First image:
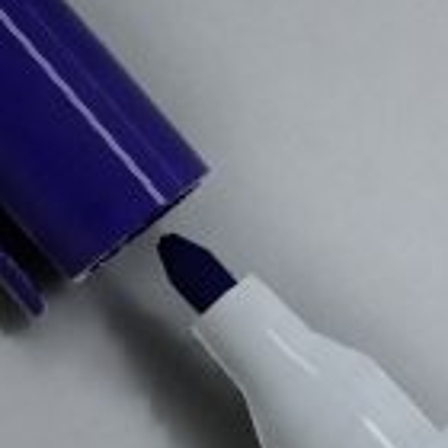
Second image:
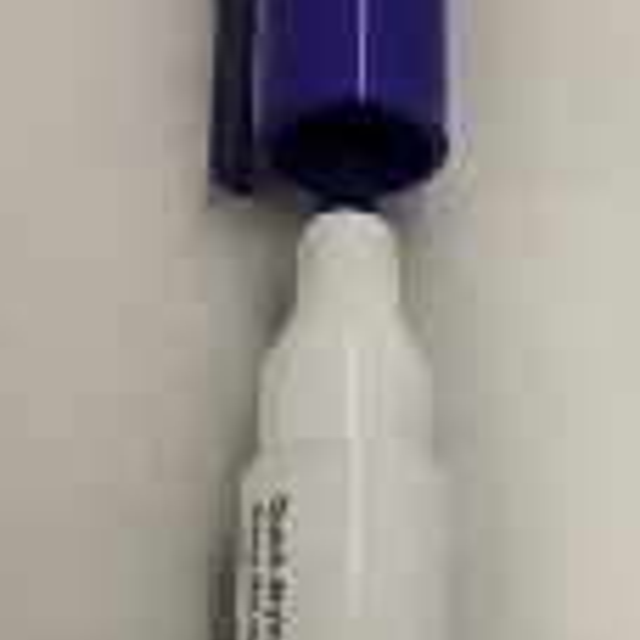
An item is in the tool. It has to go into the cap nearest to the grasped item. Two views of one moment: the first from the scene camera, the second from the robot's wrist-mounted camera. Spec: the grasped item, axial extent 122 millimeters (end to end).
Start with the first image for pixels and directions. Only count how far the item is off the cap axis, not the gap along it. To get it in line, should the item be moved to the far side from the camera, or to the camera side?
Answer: To the far side from the camera, 2 mm.
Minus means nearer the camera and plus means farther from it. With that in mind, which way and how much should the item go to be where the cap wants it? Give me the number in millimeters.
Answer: +2 mm
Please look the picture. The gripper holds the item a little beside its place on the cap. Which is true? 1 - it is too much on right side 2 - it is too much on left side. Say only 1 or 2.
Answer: 1
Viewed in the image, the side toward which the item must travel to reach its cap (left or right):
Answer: Left
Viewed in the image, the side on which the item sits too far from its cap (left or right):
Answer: Right
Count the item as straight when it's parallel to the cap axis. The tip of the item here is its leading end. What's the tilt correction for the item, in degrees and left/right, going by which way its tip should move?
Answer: 2° right
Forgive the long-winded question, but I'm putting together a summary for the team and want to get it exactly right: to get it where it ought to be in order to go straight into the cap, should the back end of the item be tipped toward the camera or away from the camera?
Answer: Away
